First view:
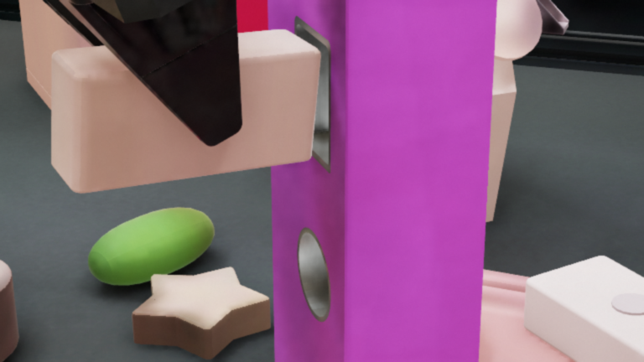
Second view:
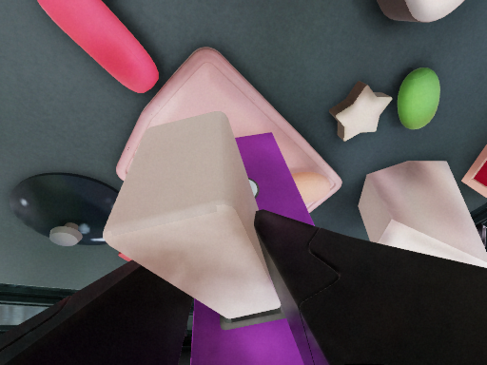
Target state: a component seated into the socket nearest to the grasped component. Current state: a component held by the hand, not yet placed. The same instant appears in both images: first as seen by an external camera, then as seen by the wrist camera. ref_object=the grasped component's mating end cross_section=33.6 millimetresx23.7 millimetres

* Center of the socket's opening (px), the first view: (312, 93)
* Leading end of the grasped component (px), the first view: (301, 93)
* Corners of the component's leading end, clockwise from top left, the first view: (287, 25), (325, 50), (315, 161), (278, 133)
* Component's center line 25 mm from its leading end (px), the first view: (222, 102)
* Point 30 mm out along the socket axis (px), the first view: (211, 107)
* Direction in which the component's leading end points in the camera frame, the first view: [0.87, -0.13, 0.47]
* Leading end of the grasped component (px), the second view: (249, 272)
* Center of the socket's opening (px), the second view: (249, 275)
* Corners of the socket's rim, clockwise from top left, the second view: (221, 246), (269, 238), (287, 313), (223, 323)
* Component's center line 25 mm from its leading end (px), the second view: (234, 249)
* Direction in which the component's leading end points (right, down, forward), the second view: [0.24, 0.66, 0.71]
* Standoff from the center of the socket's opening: 3 mm
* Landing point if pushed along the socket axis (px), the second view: (250, 276)
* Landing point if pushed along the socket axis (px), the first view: (312, 91)
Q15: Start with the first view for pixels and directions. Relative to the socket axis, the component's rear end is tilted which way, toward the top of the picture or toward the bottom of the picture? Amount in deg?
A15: 1 deg up
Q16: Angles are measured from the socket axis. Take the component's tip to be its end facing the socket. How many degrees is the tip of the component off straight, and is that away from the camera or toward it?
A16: 10°, away from the camera
